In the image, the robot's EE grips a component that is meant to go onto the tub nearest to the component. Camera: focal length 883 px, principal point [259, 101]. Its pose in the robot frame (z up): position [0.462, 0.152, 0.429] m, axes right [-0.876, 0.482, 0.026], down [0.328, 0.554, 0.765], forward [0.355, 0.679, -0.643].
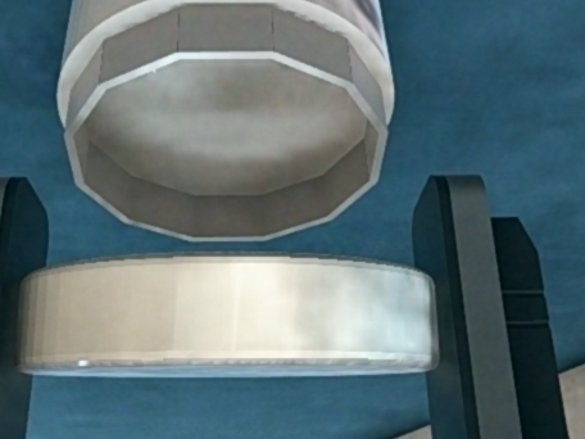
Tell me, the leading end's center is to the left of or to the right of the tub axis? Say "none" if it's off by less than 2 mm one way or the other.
none
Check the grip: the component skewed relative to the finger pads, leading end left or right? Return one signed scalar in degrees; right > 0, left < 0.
0
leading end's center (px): [228, 281]
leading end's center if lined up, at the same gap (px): [227, 284]
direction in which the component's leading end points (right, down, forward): [-0.01, -0.95, 0.32]
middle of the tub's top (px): [227, 159]
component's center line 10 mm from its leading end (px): [228, 353]
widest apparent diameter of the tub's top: 322 px
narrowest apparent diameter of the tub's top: 191 px
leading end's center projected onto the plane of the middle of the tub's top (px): [228, 156]
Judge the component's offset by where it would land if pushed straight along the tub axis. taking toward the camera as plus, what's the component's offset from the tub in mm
+0.8 mm
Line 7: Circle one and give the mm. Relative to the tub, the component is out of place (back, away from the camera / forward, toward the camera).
Forward, toward the camera, 0.8 mm
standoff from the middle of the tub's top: 22.5 mm
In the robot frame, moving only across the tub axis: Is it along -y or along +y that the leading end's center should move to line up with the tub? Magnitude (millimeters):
0.6 mm +y
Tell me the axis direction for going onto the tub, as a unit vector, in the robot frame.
[0.00, 0.00, -1.00]
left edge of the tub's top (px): [64, 160]
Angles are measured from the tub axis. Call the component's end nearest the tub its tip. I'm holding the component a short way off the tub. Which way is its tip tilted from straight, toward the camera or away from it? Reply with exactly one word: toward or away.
toward
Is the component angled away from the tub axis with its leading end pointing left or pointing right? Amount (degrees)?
0°
